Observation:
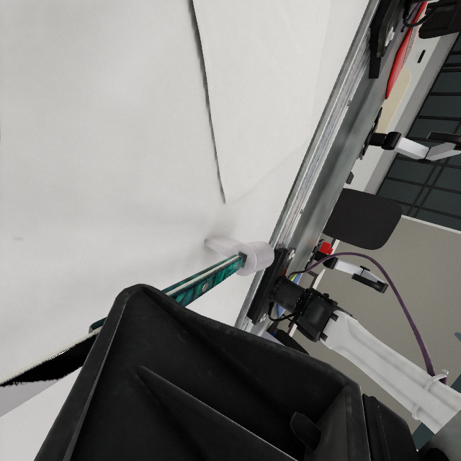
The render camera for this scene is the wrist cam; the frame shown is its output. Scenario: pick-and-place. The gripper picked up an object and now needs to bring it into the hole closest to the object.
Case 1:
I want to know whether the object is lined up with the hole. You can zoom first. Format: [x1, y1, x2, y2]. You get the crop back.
[170, 200, 270, 300]
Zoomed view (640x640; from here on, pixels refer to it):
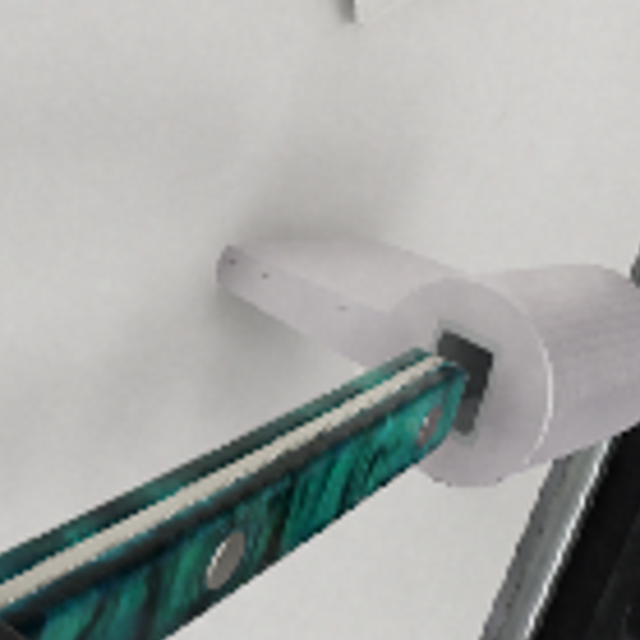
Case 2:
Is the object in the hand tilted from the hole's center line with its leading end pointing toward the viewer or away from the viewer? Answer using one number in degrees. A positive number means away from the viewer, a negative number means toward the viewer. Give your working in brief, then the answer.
If it were straight, the object would be seen about 33° from end-on
It's seen about 29° from end-on
Its rear end leans 33 - 29 = 4° toward the viewer, so its leading end points away from the viewer
So: +4
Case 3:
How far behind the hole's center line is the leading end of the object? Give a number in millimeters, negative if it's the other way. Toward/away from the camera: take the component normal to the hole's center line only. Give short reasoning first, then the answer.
Leading end at [438, 389], hole at [455, 382]
Gap along the axis ≈ 7.6 mm
Pushed straight in, it lands at [465, 382]
Its miss has a component of 9.5 px toward the viewer
Scale that way ≈ 5.89 px/mm
Offset = 9.5 / 5.89 = 1.6 mm
So: -1.6
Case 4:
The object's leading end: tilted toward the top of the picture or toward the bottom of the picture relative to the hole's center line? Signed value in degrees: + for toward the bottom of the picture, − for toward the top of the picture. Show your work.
Leading end at [438, 389]
50 mm back along its center line: [232, 509]
If it were straight, that would be at [186, 453]
The difference has a component of 65.2 px toward the bottom of the picture
At about 9.99 px/mm, that's 65.2 / 9.99 = 6.5 mm
Its rear end leans asin(6.5 / 50) = 7° that way, so its leading end points toward the top of the picture
So: -7
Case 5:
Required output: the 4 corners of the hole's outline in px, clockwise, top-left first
[441, 327], [496, 354], [470, 438], [417, 409]
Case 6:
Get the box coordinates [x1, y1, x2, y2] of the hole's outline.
[417, 327, 496, 438]
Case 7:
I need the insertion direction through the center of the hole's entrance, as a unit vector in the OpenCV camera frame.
[0.56, 0.00, 0.83]
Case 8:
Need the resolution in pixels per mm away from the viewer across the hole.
5.9
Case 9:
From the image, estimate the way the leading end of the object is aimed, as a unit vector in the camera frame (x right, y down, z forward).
[0.46, -0.10, 0.88]
